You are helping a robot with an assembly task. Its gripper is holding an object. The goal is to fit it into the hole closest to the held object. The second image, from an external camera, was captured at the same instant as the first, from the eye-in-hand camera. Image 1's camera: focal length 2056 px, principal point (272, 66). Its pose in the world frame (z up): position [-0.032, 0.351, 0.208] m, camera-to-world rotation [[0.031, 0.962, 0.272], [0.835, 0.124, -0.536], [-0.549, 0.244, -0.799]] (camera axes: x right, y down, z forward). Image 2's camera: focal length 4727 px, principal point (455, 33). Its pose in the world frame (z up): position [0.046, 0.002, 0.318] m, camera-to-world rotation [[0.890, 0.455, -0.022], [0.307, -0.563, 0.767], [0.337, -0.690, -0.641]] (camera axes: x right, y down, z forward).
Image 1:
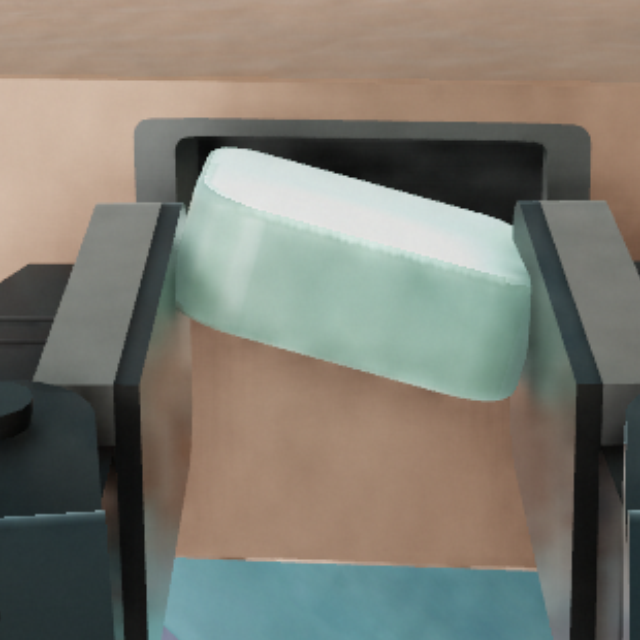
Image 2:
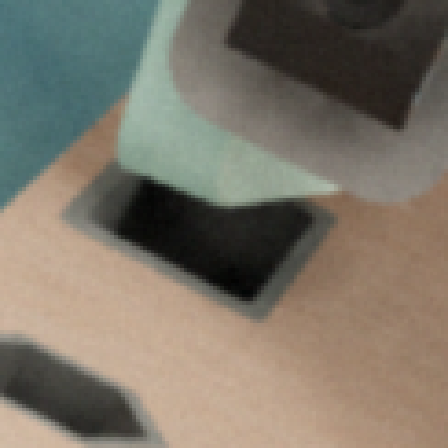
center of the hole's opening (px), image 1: (360, 217)
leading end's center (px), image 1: (356, 239)
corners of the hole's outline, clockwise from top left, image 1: (174, 135), (548, 141), (545, 298), (179, 290)
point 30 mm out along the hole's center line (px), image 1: (335, 365)
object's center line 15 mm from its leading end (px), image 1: (357, 278)
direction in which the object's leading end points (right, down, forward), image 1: [0.03, -0.11, 0.99]
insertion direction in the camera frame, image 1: [0.10, -0.27, 0.96]
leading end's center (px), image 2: (232, 177)
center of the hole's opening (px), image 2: (204, 217)
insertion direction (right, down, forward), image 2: [-0.44, 0.87, 0.21]
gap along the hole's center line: 3.8 mm
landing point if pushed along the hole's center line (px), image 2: (210, 220)
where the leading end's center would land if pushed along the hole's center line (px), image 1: (359, 223)
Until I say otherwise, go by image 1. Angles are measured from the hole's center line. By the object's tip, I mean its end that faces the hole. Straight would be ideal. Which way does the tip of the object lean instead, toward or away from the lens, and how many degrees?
Away from the lens, 10°
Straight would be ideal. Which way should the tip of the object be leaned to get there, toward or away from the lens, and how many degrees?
Toward the lens, 10°
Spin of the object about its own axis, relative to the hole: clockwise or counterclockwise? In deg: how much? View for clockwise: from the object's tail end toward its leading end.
clockwise, 16 degrees
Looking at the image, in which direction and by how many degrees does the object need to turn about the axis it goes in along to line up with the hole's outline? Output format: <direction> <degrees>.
counterclockwise 16
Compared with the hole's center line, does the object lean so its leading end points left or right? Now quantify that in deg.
left, 2 degrees
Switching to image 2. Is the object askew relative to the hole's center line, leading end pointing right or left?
right
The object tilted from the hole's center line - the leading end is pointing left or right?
right
